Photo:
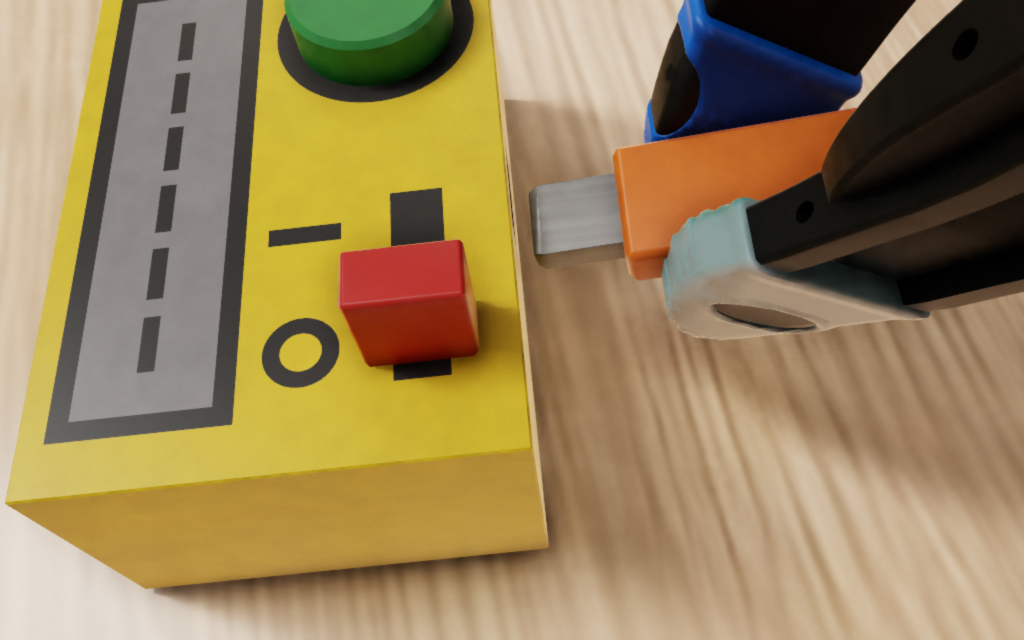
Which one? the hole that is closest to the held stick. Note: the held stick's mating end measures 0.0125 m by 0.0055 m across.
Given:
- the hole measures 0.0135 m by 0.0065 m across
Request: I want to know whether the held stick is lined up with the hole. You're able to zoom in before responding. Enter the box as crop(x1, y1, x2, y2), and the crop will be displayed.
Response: crop(420, 100, 770, 450)
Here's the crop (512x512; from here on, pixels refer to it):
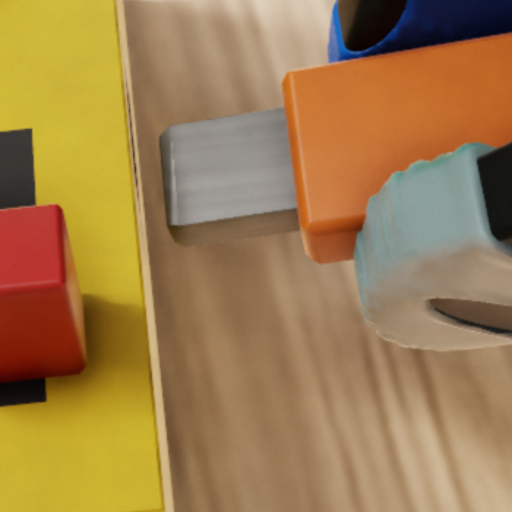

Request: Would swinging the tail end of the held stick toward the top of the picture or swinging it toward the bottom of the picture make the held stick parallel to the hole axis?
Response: down

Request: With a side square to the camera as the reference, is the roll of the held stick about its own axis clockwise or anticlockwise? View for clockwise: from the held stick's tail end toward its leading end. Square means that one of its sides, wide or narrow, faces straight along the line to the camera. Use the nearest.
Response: clockwise

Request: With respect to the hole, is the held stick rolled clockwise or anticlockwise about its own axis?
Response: anticlockwise

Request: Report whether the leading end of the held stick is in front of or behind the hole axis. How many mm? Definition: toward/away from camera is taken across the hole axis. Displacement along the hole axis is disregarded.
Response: Unclear from this view: somewhere between 27.0 mm in front and 1.0 mm behind. I'd look again from closer, or from another side.

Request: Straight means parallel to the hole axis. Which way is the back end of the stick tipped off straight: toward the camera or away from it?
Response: The back end is tipped toward the camera.
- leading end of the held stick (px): (165, 188)
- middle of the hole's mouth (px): (132, 137)
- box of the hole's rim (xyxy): [124, 67, 139, 208]
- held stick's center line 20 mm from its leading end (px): (349, 159)
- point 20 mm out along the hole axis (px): (304, 118)
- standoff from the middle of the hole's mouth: 3.2 mm
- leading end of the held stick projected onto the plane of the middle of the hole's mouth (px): (136, 191)
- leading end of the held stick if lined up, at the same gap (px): (159, 134)
